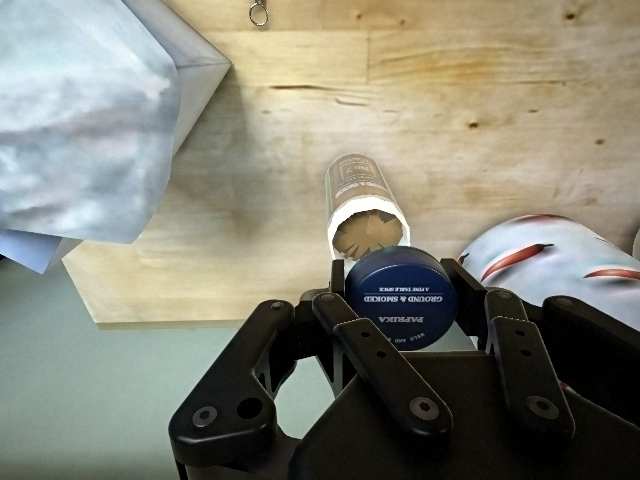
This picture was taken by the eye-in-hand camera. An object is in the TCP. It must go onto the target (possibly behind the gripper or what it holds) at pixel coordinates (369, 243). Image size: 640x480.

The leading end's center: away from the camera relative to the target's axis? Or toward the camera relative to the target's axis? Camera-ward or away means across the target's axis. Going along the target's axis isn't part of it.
Away

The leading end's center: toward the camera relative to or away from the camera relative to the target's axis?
Away

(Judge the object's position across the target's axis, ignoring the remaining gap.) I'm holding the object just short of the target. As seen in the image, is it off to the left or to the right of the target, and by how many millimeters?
To the right, 5 mm

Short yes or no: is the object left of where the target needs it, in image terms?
No

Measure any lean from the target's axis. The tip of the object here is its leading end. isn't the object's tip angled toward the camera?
no

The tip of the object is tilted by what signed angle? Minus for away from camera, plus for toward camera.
-7°

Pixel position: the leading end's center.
[395, 292]

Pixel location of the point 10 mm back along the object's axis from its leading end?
[398, 304]

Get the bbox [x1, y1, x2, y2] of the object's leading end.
[343, 245, 448, 332]

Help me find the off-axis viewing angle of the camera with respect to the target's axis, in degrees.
33

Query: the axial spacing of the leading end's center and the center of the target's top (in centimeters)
2.9

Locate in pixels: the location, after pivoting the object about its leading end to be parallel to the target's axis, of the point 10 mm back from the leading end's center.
[399, 305]

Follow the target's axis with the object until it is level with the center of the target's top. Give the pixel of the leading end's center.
[383, 259]
